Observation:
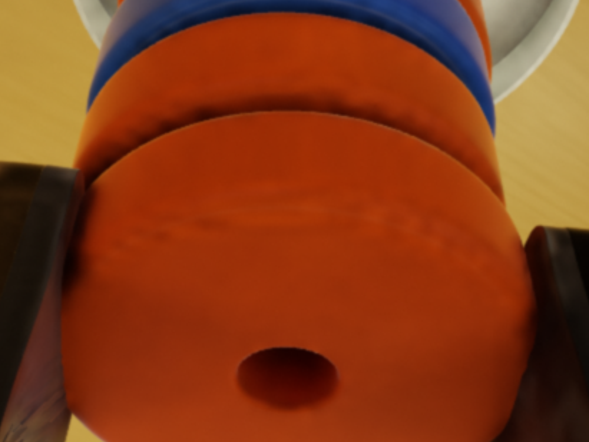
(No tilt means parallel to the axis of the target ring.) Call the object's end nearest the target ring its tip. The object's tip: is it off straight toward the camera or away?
Away, by 4.4°.

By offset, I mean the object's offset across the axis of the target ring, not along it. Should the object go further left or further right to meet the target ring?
left

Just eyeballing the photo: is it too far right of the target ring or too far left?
It's too far right.

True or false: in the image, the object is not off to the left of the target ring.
True
